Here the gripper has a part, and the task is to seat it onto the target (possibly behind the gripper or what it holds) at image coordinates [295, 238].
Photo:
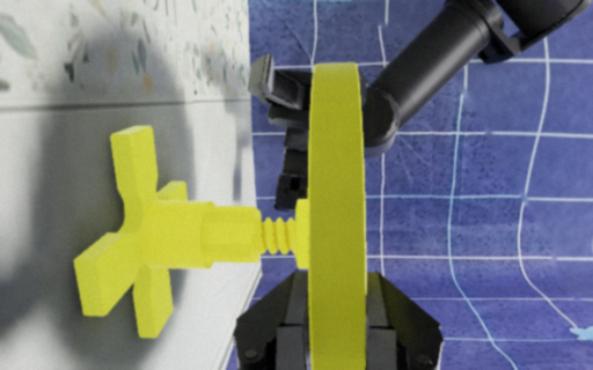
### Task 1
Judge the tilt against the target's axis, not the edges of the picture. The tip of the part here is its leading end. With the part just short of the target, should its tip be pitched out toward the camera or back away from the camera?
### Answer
Out toward the camera

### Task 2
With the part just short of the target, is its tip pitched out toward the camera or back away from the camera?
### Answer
Back away from the camera

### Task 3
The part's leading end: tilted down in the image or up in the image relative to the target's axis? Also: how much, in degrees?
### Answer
1° down

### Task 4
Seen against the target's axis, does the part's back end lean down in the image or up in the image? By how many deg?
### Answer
1° up

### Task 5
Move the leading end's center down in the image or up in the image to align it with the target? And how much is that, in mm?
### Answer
2.8 mm down
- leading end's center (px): [298, 233]
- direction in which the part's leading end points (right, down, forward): [-1.00, 0.01, 0.10]
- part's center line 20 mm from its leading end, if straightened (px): [332, 233]
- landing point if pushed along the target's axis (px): [295, 233]
